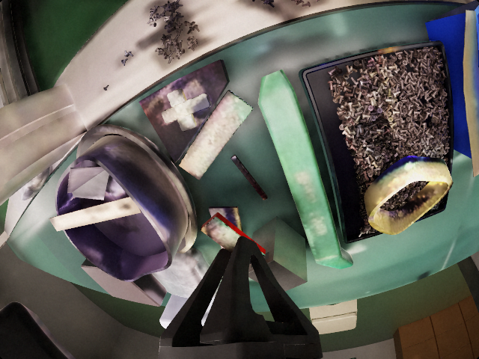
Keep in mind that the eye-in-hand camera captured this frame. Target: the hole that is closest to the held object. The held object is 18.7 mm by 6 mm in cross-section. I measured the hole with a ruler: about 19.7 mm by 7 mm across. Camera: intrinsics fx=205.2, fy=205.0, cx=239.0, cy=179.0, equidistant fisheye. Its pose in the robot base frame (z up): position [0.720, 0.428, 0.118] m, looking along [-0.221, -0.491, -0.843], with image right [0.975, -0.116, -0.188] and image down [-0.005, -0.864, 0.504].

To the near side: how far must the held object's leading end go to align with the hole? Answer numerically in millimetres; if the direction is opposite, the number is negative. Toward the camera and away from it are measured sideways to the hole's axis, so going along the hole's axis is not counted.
-2
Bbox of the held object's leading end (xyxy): [247, 249, 266, 265]
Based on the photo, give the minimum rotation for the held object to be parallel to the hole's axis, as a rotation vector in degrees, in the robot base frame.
[1, 1, 2]
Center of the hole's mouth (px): (259, 259)
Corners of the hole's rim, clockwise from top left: (251, 261), (269, 251), (268, 258), (250, 267)
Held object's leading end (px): (256, 257)
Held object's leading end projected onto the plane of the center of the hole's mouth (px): (260, 260)
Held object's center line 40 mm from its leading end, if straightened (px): (215, 228)
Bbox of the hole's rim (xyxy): [250, 251, 269, 267]
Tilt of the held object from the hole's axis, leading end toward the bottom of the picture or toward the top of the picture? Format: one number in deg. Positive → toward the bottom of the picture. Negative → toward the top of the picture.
2.1
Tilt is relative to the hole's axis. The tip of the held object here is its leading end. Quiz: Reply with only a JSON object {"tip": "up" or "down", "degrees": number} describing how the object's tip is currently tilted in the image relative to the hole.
{"tip": "down", "degrees": 2.1}
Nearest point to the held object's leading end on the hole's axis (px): (256, 257)
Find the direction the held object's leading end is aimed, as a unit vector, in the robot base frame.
[0.66, -0.75, 0.02]
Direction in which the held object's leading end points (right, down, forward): [0.73, 0.65, 0.21]
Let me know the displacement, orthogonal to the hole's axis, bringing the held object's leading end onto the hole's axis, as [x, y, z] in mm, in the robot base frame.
[-0.9, -0.9, -1.1]
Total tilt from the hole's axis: 2.2°
